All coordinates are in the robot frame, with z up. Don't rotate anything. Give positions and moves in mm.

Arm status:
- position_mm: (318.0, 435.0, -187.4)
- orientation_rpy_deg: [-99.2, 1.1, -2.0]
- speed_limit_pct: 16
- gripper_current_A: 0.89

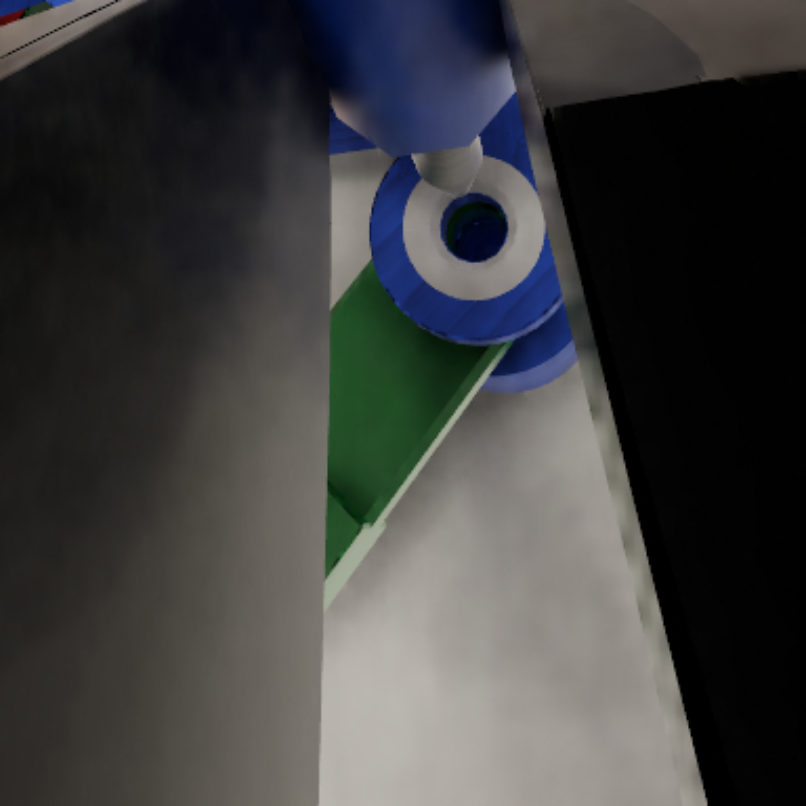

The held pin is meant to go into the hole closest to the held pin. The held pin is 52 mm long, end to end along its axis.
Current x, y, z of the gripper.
(318.0, 435.0, -187.4)
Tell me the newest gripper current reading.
0.89 A
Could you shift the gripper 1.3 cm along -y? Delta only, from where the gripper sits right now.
(0.0, -13.0, 0.0)
